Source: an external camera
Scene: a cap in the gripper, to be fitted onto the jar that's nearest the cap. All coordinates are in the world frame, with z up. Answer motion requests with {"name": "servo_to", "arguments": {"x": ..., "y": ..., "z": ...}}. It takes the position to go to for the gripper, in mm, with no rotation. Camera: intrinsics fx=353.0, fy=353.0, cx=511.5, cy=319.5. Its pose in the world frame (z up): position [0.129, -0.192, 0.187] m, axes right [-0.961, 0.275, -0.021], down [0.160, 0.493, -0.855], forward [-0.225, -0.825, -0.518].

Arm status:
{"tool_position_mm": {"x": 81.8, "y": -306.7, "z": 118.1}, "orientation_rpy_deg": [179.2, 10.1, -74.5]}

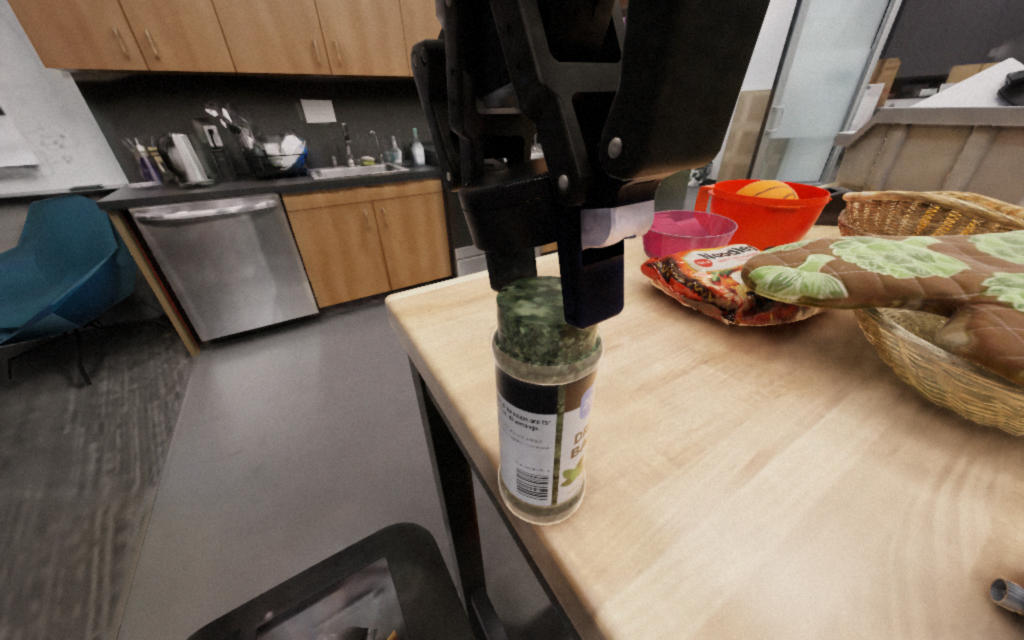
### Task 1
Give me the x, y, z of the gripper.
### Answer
{"x": 81.8, "y": -306.7, "z": 118.1}

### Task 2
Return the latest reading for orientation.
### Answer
[179.2, 10.1, -74.5]
